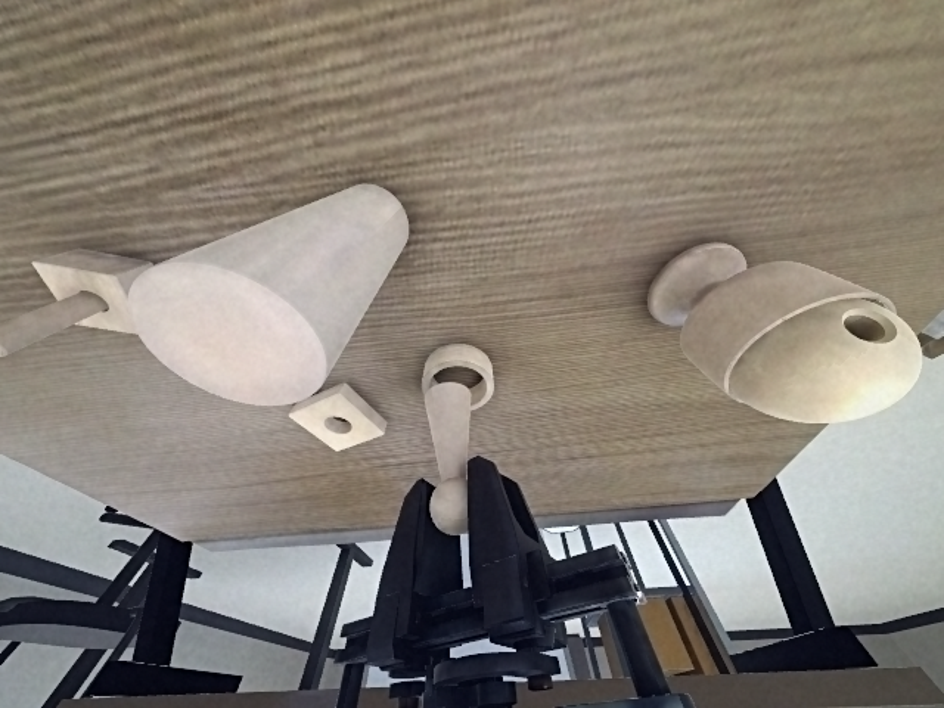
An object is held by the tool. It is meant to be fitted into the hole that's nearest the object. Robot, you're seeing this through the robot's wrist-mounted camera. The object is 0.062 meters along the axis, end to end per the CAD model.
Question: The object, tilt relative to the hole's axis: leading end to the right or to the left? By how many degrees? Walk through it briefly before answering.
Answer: Leading end at (447, 396)
50 mm back along its center line: (455, 499)
If it were straight, that would be at (441, 493)
The difference has a component of 14.4 px to the right
At about 2.6 px/mm, that's 14.4 / 2.6 = 5.5 mm
Its tail end leans asin(5.5 / 50) = 6° that way, so its leading end points to the left
So: left, 6°
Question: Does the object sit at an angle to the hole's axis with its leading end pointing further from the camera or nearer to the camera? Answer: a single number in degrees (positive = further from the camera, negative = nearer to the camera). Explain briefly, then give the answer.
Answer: Leading end at (447, 396)
50 mm back along its center line: (455, 499)
If it were straight, that would be at (441, 493)
The difference has a component of 6.6 px further from the camera
At about 1.25 px/mm, that's 6.6 / 1.25 = 5.3 mm
Its tail end leans asin(5.3 / 50) = 6° that way, so its leading end points nearer to the camera
So: -6
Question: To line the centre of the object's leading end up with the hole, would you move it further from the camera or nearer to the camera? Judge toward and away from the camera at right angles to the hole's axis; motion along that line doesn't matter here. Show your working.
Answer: Leading end at (447, 396), hole at (457, 388)
Gap along the axis ≈ 11.4 mm
Pushed straight in, it lands at (448, 381)
Its miss has a component of 6.6 px nearer to the camera
Scale that way ≈ 1.29 px/mm
Offset = 6.6 / 1.29 = 5.1 mm
So: further
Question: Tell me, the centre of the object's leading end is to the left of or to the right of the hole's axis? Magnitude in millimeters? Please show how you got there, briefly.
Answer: Leading end at (447, 396), hole at (457, 388)
Gap along the axis ≈ 11.4 mm
Pushed straight in, it lands at (448, 381)
Its miss has a component of 9.3 px to the left
Scale that way ≈ 1.79 px/mm
Offset = 9.3 / 1.79 = 5.2 mm
So: left, 5.2 mm
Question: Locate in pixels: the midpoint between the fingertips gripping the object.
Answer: (460, 480)
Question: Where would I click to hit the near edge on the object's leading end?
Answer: (448, 381)
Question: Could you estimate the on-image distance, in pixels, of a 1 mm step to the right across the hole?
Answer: 1.8
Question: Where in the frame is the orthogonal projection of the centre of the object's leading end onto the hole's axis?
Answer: (457, 403)
